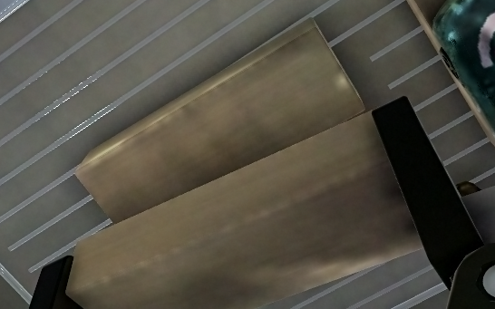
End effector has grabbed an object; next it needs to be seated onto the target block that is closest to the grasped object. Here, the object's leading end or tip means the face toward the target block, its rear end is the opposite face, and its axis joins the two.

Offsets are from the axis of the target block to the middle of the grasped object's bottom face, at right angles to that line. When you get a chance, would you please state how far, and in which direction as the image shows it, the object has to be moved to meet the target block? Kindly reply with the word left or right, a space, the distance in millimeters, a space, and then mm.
left 9.8 mm
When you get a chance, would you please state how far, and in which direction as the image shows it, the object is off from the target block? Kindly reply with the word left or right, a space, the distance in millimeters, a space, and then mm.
right 9.8 mm
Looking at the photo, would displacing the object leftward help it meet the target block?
Yes
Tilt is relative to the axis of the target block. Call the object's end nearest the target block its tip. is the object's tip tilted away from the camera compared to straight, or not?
no
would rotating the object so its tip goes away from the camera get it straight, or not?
yes
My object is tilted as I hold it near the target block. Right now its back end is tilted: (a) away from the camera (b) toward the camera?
a
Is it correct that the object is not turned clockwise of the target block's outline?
No
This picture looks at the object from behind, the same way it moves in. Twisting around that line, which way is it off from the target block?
Clockwise.
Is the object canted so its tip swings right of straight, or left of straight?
Left
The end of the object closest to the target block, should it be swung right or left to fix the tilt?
It should be swung right.
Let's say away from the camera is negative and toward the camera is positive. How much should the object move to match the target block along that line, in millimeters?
+5.5 mm
